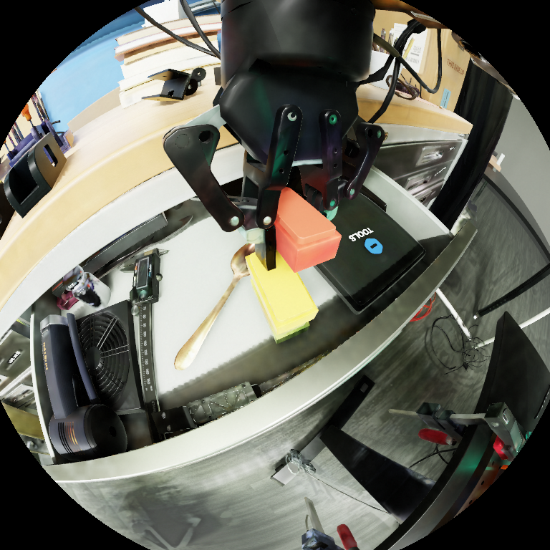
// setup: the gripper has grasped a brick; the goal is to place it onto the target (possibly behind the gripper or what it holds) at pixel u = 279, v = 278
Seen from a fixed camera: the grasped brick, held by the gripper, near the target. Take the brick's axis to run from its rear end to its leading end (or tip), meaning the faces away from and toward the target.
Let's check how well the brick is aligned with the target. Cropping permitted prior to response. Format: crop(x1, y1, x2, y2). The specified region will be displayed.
crop(210, 170, 390, 350)
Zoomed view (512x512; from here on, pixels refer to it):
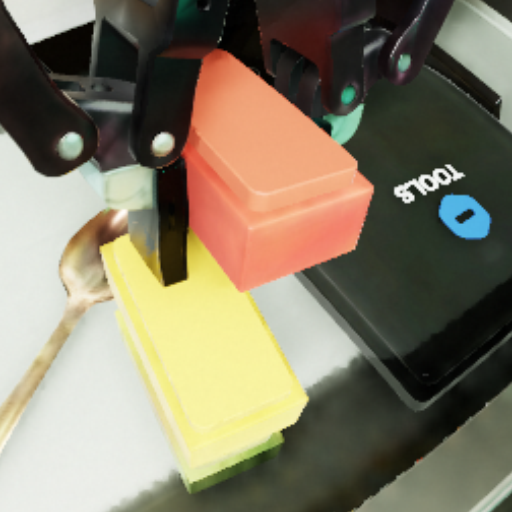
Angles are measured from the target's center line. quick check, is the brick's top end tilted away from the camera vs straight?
yes
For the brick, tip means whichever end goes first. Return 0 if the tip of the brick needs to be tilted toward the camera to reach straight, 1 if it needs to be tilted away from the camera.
1
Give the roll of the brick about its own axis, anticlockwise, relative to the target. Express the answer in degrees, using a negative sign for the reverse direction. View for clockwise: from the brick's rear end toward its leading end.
4
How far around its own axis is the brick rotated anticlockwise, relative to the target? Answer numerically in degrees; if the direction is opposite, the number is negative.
4
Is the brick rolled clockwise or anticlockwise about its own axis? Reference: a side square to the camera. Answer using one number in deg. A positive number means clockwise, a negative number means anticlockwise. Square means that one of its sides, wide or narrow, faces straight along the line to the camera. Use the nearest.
-34
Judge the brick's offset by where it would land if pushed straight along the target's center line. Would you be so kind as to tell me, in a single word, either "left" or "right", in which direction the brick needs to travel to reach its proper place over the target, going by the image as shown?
left
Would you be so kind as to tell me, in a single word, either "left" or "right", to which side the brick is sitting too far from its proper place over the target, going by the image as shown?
right
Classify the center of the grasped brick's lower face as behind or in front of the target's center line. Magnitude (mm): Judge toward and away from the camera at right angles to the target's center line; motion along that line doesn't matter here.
26.2 mm behind
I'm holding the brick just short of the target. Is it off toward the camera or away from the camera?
It's off away from the camera.
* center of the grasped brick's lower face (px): x=229, y=187
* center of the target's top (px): x=197, y=309
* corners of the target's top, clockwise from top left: x=107, y=239, x=199, y=207, x=300, y=388, x=195, y=433
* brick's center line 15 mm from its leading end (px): x=234, y=138
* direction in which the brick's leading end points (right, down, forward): [-0.04, 0.65, 0.76]
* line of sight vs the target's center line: 29 degrees
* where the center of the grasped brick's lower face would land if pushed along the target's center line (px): x=225, y=227
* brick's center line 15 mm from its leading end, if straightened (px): x=232, y=146
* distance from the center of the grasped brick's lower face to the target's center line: 26.8 mm
